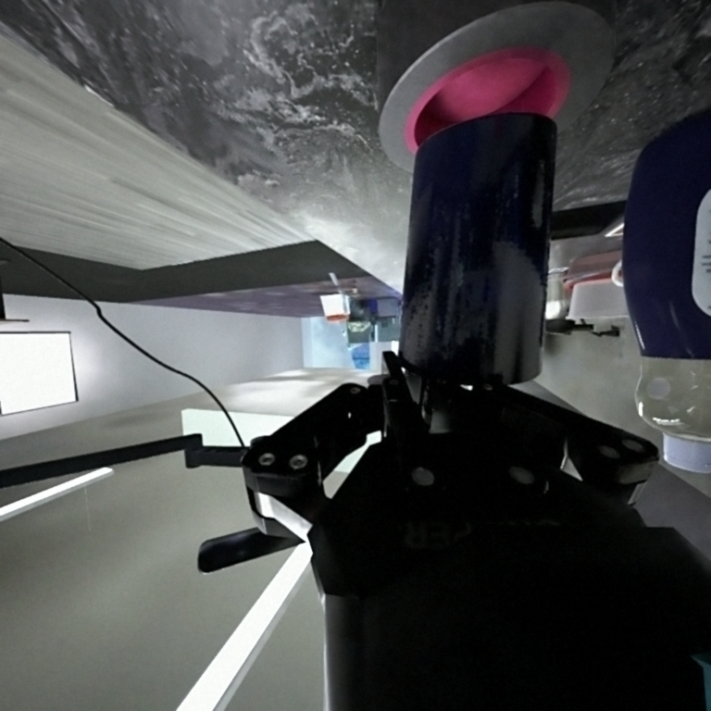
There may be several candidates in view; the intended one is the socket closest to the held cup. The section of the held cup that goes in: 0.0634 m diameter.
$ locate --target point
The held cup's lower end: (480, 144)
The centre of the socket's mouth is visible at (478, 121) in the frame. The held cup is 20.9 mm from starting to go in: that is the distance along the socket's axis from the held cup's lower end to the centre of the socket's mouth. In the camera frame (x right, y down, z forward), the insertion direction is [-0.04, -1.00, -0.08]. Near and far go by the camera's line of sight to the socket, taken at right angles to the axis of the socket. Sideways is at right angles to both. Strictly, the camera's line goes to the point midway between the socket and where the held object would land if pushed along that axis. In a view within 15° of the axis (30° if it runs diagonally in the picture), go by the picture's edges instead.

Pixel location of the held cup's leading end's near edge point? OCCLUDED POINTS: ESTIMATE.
(478, 114)
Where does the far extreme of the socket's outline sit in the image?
(479, 157)
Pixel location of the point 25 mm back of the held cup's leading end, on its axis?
(475, 203)
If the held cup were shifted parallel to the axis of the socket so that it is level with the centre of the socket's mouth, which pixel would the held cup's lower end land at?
(480, 96)
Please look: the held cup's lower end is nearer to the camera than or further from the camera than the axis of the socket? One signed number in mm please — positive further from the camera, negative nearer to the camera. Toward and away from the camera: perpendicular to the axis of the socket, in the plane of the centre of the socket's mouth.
-16.6
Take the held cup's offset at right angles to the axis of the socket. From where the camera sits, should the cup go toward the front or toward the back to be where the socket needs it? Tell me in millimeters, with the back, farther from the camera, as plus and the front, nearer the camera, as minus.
+16.6 mm
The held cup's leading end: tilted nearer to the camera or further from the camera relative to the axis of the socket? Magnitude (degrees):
Nearer, 12°
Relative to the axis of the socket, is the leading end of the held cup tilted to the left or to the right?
Right
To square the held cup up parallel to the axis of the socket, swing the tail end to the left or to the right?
Right
